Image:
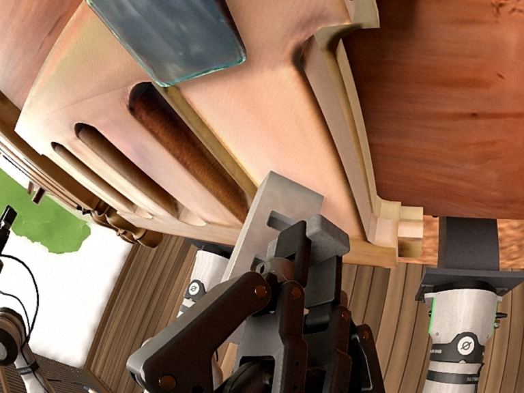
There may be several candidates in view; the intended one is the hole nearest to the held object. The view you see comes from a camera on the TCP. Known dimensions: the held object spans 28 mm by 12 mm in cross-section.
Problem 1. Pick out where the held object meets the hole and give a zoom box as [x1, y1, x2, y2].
[200, 190, 370, 360]
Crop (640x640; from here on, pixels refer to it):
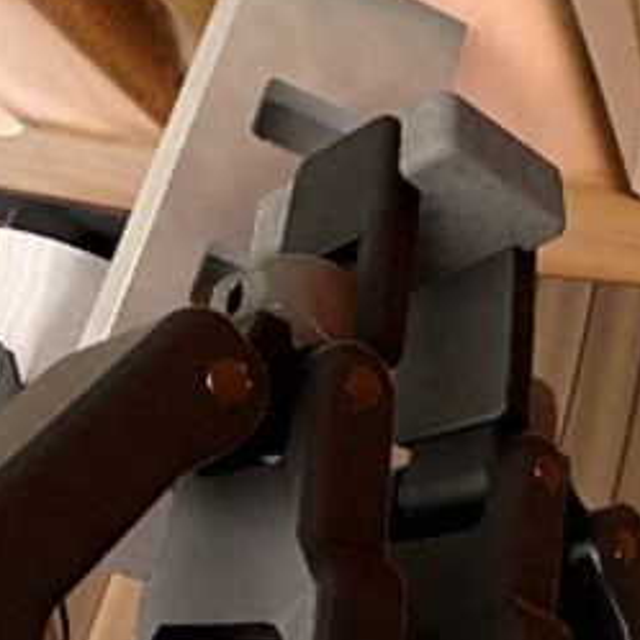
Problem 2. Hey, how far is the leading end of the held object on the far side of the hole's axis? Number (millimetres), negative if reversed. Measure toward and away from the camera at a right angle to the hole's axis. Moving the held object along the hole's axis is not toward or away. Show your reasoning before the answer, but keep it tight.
Leading end at (313, 267), hole at (269, 299)
Gap along the axis ≈ 25.8 mm
Pushed straight in, it lands at (263, 286)
Its miss has a component of 1.4 px toward the camera
Scale that way ≈ 5.0 px/mm
Offset = 1.4 / 5.0 = 0.3 mm
Answer: -0.3
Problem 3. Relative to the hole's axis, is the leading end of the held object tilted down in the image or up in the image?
down
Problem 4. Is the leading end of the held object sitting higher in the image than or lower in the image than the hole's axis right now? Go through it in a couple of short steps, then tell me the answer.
Leading end at (313, 267), hole at (269, 299)
Gap along the axis ≈ 25.8 mm
Pushed straight in, it lands at (263, 286)
Its miss has a component of 13.8 px up in the image
Scale that way ≈ 5.24 px/mm
Offset = 13.8 / 5.24 = 2.6 mm
Answer: higher
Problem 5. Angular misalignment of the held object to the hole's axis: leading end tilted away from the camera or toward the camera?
toward
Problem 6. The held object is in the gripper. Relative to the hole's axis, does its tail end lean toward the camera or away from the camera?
away
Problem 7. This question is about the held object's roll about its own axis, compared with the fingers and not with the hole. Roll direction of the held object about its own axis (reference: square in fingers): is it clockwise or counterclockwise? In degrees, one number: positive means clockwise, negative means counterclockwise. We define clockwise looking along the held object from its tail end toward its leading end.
-1
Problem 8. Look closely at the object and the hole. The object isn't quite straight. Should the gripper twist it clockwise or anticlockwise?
clockwise
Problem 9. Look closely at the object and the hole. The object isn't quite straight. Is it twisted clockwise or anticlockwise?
anticlockwise
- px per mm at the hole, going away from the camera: 5.0
